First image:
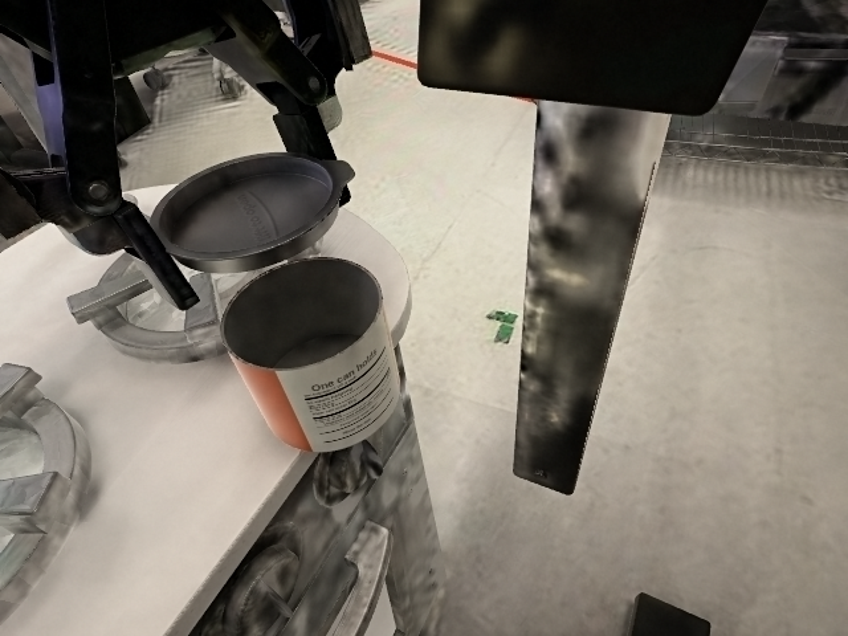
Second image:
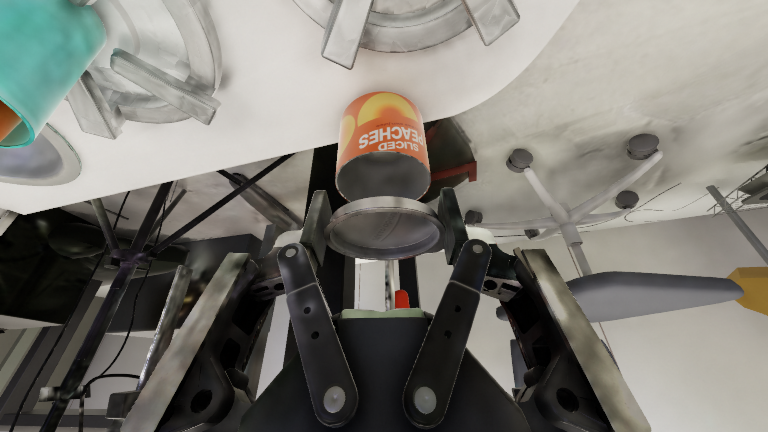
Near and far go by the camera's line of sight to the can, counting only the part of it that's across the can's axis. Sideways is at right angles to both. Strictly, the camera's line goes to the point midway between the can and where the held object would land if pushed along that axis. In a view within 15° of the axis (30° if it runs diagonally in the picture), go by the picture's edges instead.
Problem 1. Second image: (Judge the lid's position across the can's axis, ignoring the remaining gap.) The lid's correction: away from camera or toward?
Away from the camera.
